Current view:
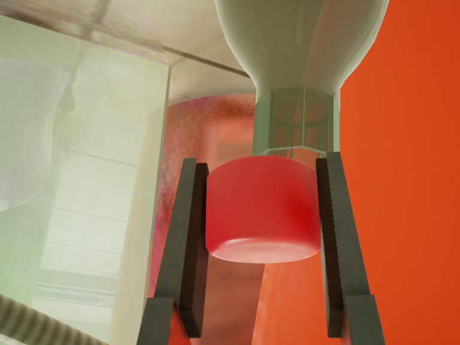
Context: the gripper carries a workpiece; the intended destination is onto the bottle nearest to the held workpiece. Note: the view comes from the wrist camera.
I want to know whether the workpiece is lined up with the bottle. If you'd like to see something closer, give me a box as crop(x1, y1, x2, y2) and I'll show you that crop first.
crop(110, 70, 350, 310)
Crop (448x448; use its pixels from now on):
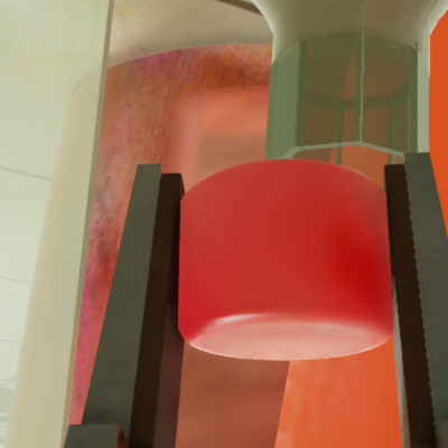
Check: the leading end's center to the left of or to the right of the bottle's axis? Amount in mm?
left, 9.6 mm
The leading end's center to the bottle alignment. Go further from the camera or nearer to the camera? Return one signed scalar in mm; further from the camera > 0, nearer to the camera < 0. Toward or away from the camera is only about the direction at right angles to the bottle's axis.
4.9
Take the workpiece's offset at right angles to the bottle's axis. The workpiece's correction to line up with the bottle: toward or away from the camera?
Away
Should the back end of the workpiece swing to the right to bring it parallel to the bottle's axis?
no
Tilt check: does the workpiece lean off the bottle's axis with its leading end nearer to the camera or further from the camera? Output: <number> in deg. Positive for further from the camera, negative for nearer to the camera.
0
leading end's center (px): [283, 194]
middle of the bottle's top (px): [346, 175]
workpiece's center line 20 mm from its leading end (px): [286, 323]
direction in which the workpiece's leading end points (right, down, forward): [0.01, -0.93, 0.37]
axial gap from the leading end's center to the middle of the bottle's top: 5.7 mm
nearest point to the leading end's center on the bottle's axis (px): [345, 209]
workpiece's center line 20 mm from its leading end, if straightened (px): [276, 322]
